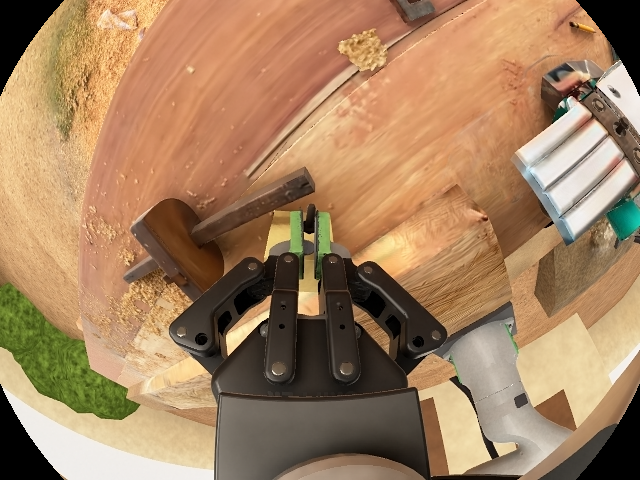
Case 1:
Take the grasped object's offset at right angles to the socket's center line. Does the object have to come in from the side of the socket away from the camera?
No
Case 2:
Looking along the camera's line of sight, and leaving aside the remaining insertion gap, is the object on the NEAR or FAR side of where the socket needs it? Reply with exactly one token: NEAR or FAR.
NEAR
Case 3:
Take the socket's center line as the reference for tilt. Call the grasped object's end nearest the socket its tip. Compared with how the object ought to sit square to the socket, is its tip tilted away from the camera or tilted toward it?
Away from the camera
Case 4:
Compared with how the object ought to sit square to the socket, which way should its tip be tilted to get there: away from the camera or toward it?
Toward it
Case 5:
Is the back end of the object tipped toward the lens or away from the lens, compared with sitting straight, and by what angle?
Toward the lens, 9.7°
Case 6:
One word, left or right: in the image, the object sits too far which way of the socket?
right
